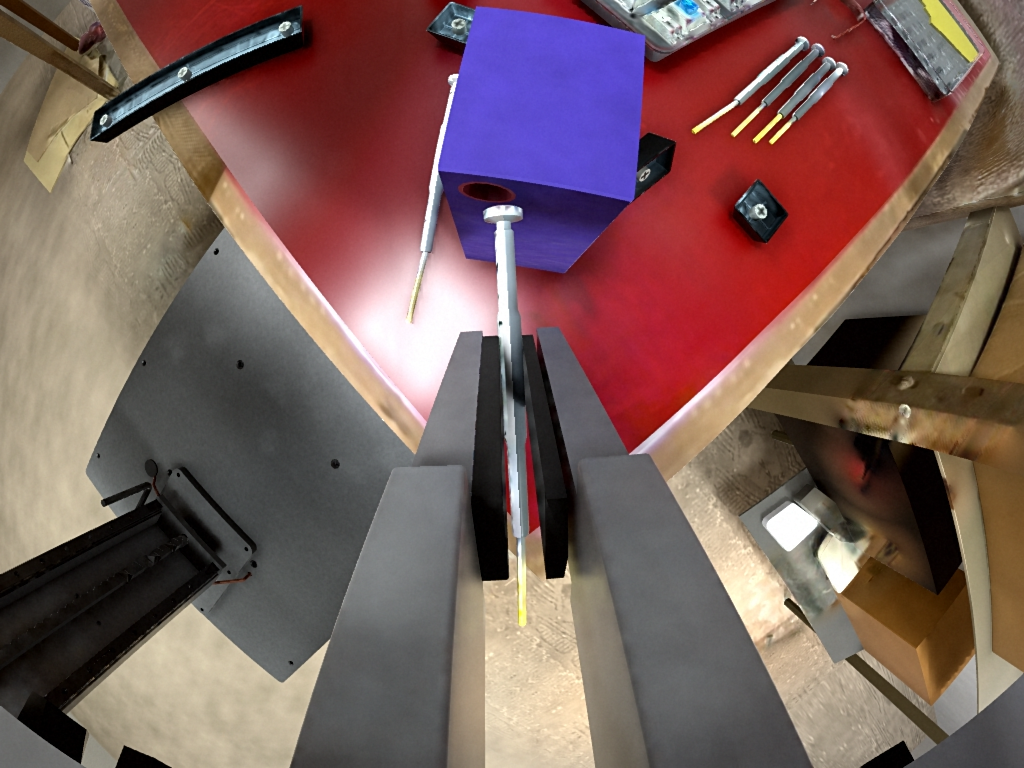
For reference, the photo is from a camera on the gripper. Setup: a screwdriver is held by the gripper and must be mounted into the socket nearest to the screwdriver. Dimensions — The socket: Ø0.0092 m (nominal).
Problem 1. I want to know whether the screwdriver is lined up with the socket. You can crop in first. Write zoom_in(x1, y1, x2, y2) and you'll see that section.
zoom_in(350, 150, 610, 410)
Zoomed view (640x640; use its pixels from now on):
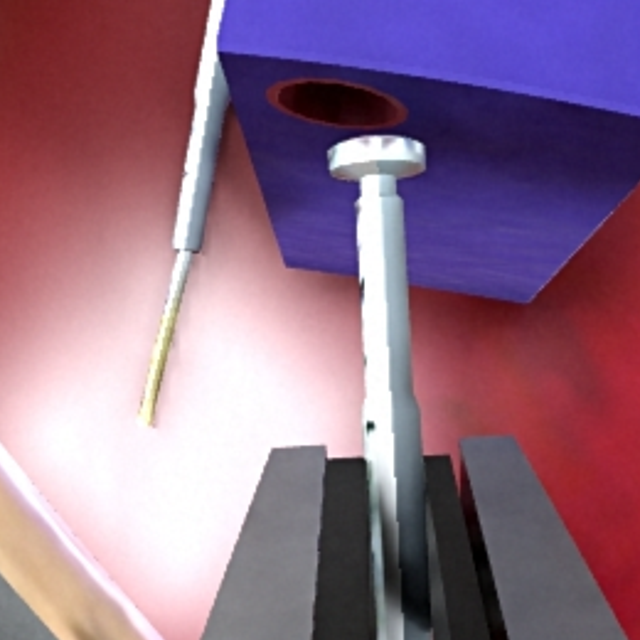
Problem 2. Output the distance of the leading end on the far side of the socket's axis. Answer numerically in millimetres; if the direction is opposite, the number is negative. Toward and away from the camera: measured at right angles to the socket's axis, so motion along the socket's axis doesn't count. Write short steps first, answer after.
Leading end at (376, 144), socket at (336, 104)
Gap along the axis ≈ 2.7 mm
Pushed straight in, it lands at (381, 111)
Its miss has a component of 0.1 px further from the camera
Scale that way ≈ 4.37 px/mm
Offset = 0.1 / 4.37 = 0.0 mm
Final answer: 0.0
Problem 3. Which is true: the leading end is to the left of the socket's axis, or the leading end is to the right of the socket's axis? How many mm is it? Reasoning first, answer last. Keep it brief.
Leading end at (376, 144), socket at (336, 104)
Gap along the axis ≈ 2.7 mm
Pushed straight in, it lands at (381, 111)
Its miss has a component of 45.2 px to the right
Scale that way ≈ 13.46 px/mm
Offset = 45.2 / 13.46 = 3.4 mm
Final answer: Right, 3.4 mm
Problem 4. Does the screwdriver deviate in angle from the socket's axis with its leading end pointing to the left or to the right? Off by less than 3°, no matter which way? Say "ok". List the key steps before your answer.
Leading end at (376, 144)
30 mm back along its center line: (396, 546)
If it were straight, that would be at (314, 545)
The difference has a component of 82.3 px to the right
At about 13.68 px/mm, that's 82.3 / 13.68 = 6.0 mm
Its tail end leans asin(6.0 / 30) = 12° that way, so its leading end points to the left
Final answer: Left
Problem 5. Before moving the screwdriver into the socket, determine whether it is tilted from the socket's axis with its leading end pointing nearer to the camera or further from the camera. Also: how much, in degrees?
Nearer, 3°
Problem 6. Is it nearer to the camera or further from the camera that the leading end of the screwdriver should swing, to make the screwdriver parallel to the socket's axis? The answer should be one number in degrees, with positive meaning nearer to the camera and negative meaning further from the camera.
-3
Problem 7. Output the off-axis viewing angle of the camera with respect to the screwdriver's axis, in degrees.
76°
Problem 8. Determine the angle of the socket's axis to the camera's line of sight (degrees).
71°
